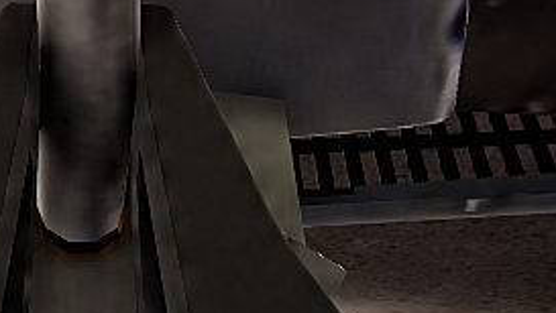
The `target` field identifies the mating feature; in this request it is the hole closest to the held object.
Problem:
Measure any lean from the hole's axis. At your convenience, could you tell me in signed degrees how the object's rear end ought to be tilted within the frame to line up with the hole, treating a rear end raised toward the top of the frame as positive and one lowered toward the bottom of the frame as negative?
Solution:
-10°
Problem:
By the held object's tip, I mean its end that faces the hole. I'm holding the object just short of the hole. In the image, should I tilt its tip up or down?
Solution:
Up
